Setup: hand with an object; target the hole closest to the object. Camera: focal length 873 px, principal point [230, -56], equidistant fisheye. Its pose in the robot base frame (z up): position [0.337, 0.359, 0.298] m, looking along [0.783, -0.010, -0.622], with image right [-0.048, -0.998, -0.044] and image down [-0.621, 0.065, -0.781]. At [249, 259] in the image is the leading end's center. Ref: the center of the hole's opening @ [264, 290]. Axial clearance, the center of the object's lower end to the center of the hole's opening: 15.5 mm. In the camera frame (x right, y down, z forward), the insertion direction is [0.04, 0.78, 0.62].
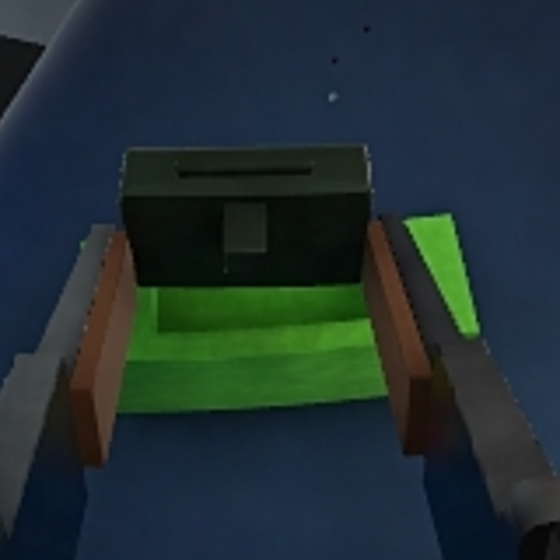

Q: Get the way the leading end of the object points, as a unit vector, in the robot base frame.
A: [0.00, 0.00, -1.00]
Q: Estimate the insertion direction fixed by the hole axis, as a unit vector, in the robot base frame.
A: [0.00, 0.00, -1.00]
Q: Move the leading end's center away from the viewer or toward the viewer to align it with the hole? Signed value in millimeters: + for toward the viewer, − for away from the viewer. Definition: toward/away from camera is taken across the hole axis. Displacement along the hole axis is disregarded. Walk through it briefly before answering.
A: Leading end at [249, 259], hole at [264, 290]
Gap along the axis ≈ 15.5 mm
Pushed straight in, it lands at [251, 297]
Its miss has a component of 6.1 px toward the viewer
Scale that way ≈ 4.19 px/mm
Offset = 6.1 / 4.19 = 1.5 mm
=> -1.5
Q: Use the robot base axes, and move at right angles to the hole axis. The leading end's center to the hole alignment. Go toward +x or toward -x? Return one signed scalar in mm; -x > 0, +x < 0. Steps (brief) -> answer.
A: Move to the right ≈ 2.7 mm, along [-0.03, -1.00, 0.00]
Move away from the viewer ≈ 1.5 mm, along [1.00, -0.03, 0.00]
x: 2.7 × -0.03 + 1.5 × 1.0 = 1.4 mm
=> -1.4
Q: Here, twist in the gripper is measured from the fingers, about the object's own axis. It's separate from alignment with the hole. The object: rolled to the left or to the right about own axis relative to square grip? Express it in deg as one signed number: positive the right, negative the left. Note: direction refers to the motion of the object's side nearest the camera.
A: -2
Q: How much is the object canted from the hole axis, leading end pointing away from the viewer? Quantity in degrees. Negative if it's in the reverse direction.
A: 0
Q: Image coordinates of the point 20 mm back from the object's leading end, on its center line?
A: [246, 200]
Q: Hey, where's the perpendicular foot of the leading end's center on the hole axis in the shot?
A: [263, 252]
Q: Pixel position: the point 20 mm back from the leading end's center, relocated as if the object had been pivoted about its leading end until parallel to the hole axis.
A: [246, 200]
